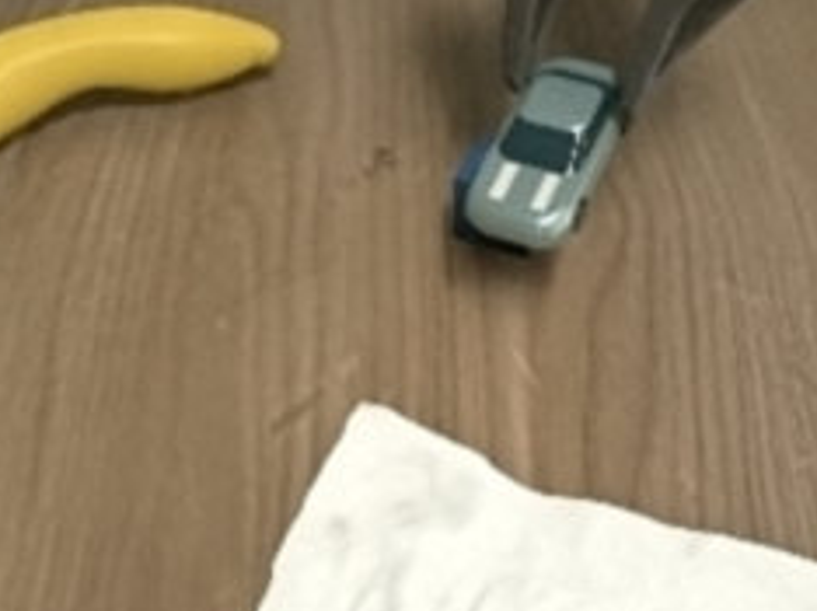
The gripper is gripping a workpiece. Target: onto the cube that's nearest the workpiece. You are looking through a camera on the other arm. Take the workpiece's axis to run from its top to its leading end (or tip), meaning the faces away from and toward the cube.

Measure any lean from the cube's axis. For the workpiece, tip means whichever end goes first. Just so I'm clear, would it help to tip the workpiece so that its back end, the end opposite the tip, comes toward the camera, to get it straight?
No
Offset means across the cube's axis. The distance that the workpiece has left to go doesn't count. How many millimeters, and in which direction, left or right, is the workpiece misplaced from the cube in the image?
13.2 mm, right
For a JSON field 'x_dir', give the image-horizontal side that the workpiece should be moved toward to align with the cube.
left
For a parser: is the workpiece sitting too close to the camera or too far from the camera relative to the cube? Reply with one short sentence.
It is too close to the camera.
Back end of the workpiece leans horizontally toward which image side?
Left
